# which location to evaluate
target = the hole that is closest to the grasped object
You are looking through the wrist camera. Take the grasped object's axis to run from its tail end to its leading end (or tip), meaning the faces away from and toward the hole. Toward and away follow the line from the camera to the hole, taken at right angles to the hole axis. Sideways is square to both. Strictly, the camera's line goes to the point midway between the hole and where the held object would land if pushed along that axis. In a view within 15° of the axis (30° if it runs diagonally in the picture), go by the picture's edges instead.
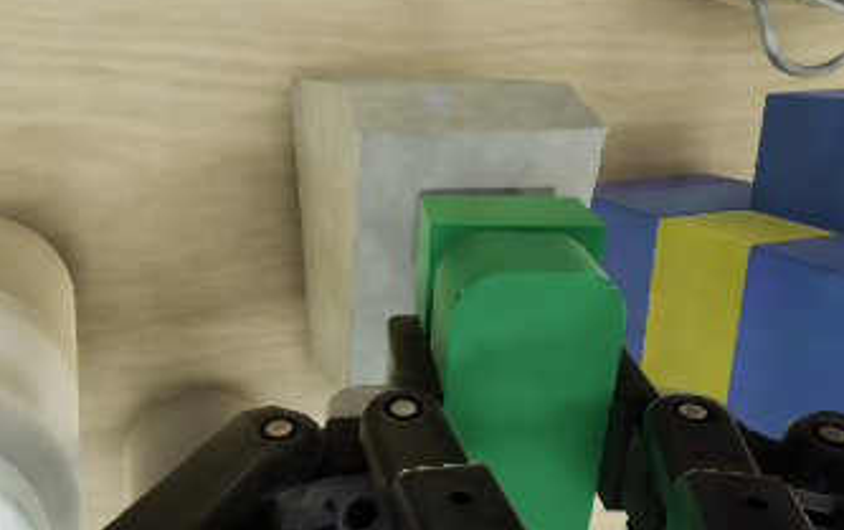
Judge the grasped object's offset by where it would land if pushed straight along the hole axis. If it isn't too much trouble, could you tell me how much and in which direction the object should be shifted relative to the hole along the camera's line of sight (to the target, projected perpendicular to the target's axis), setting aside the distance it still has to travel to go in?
15.0 mm away from the camera
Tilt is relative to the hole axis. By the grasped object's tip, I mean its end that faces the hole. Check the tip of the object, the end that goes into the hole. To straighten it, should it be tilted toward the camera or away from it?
Toward the camera
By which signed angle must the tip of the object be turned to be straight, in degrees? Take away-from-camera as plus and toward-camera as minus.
-13.1°
